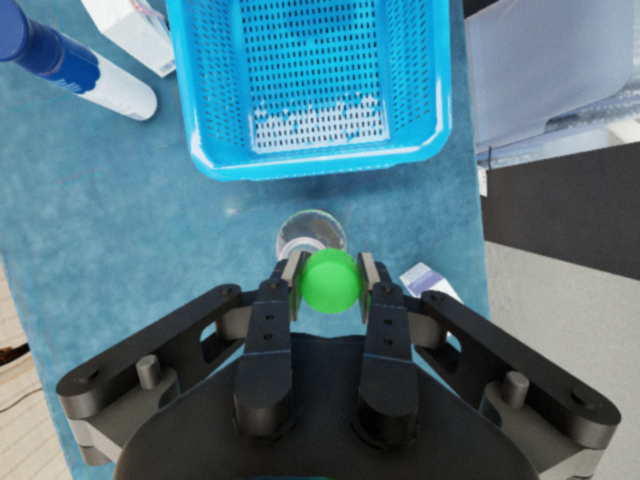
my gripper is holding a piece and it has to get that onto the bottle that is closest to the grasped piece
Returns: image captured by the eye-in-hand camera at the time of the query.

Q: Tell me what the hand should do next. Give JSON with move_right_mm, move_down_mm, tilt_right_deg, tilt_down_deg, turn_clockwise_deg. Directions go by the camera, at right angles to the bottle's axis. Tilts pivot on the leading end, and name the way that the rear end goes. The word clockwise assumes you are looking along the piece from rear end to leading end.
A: {"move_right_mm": -16.7, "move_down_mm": 0.1, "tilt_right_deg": 2, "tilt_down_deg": -11, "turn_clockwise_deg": 0}
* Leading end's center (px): (330, 274)
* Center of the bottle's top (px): (302, 269)
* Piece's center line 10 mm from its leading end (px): (330, 282)
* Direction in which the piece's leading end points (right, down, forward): [0.06, -0.33, 0.94]
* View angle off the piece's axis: 26.1 degrees
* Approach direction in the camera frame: [0.03, -0.14, 0.99]
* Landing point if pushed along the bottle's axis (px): (330, 269)
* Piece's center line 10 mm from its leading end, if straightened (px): (330, 279)
